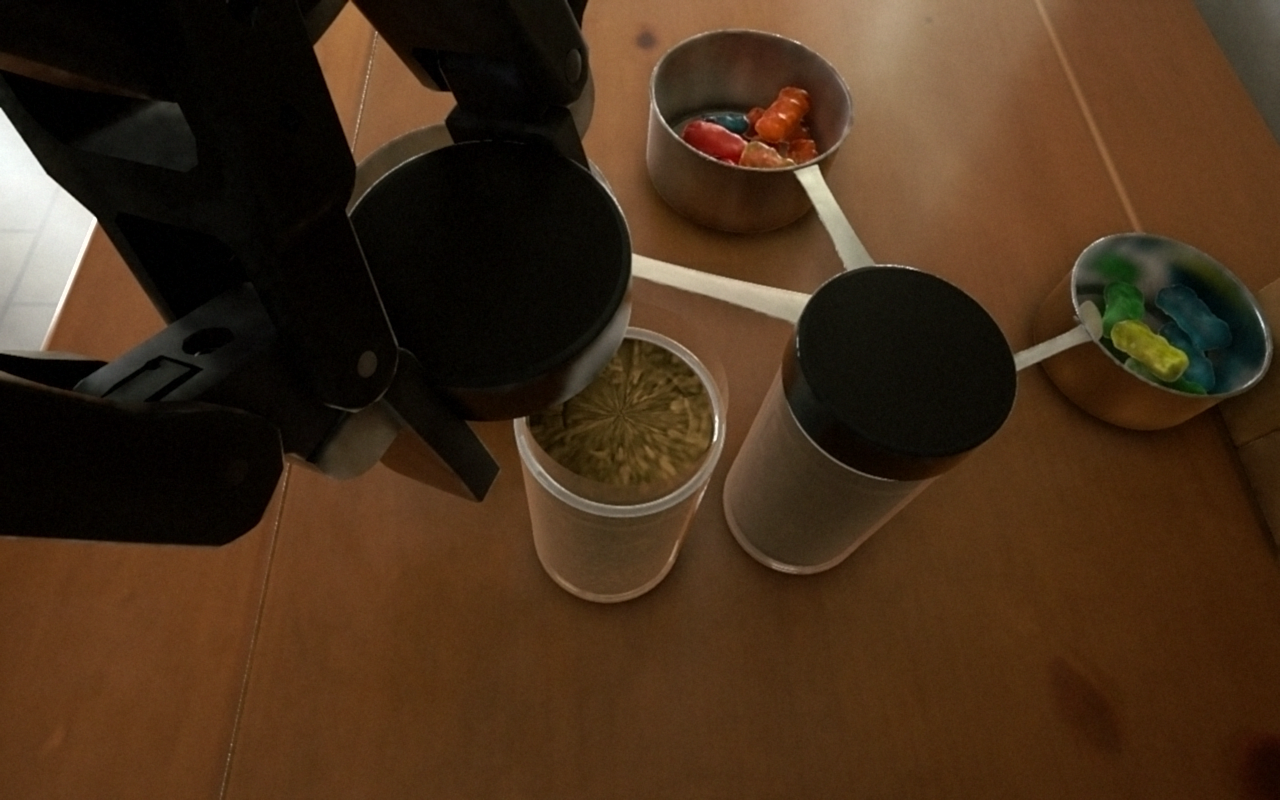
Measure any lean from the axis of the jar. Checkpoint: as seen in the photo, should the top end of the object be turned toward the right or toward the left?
right
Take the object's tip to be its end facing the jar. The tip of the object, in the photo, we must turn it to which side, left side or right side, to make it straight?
left
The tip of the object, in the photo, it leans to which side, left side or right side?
right
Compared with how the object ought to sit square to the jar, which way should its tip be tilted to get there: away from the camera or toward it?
Toward it
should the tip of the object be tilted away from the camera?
no
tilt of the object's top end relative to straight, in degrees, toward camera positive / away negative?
+3°
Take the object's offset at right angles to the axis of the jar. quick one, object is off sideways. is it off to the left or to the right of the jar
to the left
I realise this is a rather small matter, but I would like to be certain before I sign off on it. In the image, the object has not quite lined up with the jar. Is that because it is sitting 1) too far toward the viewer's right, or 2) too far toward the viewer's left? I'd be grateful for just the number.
2
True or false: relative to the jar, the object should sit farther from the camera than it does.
False
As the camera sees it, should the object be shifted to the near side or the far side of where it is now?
the near side
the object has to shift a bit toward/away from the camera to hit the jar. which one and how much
toward, 6 mm
